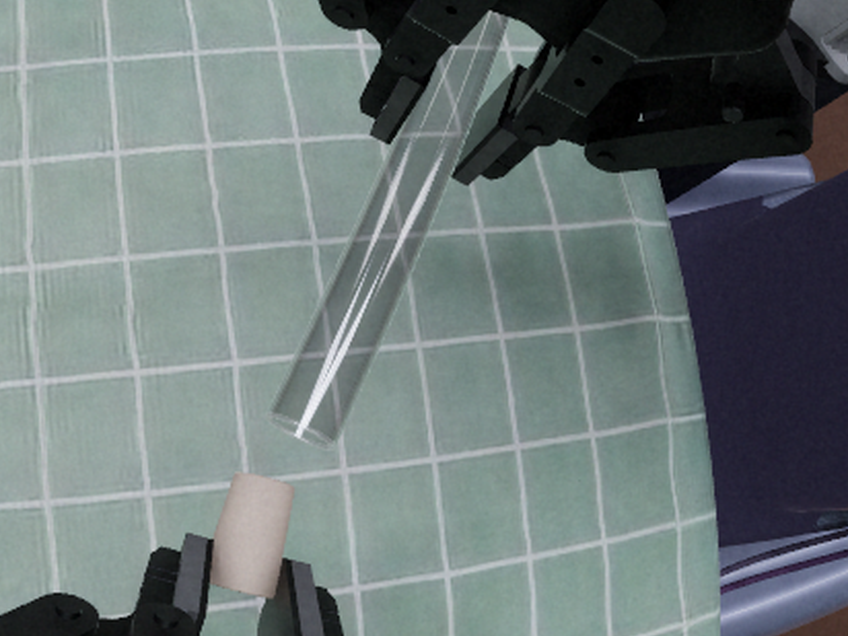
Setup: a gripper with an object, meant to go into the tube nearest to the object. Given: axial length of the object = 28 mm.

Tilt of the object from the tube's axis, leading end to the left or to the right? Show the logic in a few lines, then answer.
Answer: Leading end at (265, 479)
20 mm back along its center line: (244, 558)
If it were straight, that would be at (229, 553)
The difference has a component of 16.2 px to the right
At about 4.11 px/mm, that's 16.2 / 4.11 = 3.9 mm
Its back end leans asin(3.9 / 20) = 11° that way, so its leading end points to the left
Final answer: Left

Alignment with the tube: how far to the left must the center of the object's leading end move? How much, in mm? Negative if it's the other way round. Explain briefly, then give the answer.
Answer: Leading end at (265, 479), tube at (299, 434)
Gap along the axis ≈ 14.2 mm
Pushed straight in, it lands at (289, 428)
Its miss has a component of 10.9 px to the left
Scale that way ≈ 4.0 px/mm
Offset = 10.9 / 4.0 = 2.7 mm
Final answer: -2.7

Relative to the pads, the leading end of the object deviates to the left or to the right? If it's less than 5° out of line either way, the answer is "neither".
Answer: neither

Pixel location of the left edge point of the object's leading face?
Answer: (234, 472)

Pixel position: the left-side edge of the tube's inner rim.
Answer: (268, 419)

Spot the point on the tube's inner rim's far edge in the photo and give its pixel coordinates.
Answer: (296, 438)

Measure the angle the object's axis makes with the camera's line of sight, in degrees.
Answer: 84

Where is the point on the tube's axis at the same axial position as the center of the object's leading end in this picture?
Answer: (274, 485)
